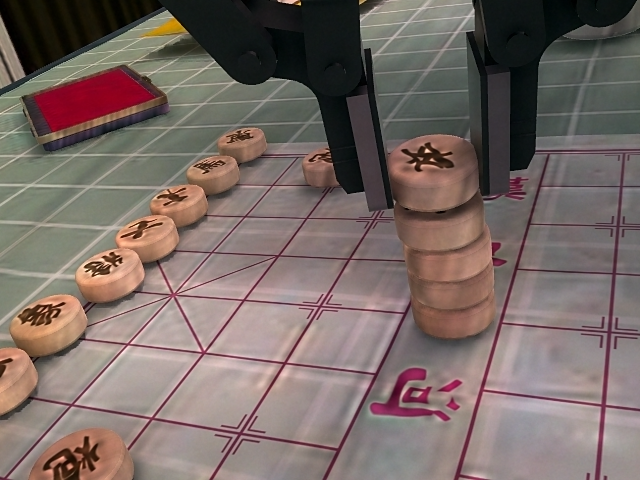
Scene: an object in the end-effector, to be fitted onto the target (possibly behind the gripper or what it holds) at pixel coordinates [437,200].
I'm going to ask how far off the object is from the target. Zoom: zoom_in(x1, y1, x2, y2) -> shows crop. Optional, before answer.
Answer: zoom_in(360, 110, 530, 280)
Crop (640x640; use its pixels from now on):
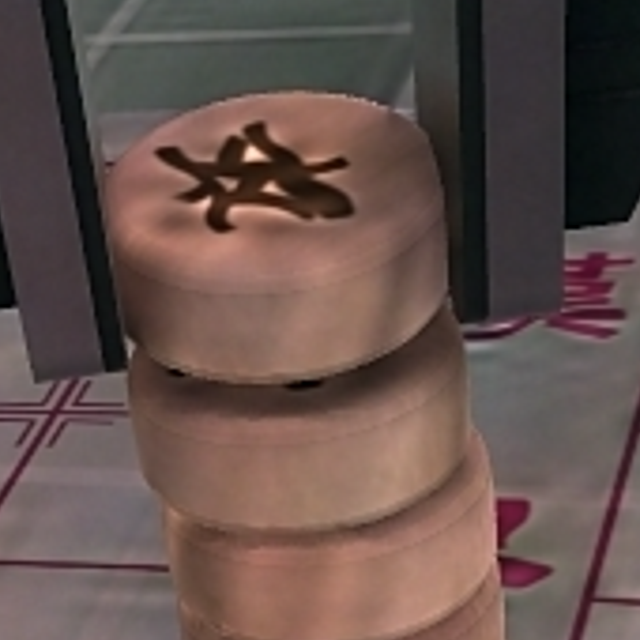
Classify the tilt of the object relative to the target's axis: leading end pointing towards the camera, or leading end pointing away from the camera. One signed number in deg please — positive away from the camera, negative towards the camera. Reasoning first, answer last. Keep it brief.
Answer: If it were straight, the object would be seen about 63° from end-on
It's seen about 55° from end-on
Its rear end leans 63 - 55 = 8° towards the camera, so its leading end points away from the camera
Final answer: 8
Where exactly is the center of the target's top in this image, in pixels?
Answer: [290, 340]
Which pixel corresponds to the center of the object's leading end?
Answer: [280, 290]
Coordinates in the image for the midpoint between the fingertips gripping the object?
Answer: [272, 197]
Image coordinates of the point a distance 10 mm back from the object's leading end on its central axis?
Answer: [268, 174]
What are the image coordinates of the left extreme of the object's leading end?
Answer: [110, 310]
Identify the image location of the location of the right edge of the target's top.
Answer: [461, 317]
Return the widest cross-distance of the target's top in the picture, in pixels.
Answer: 338
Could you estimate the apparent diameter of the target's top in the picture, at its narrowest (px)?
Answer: 157
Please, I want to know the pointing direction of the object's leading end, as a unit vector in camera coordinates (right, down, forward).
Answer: [0.18, 0.77, 0.61]
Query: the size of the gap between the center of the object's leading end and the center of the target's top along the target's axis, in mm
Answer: 4.4
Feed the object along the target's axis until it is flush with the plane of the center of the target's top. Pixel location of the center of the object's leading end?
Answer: [286, 342]
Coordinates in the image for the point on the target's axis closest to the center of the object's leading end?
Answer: [283, 288]
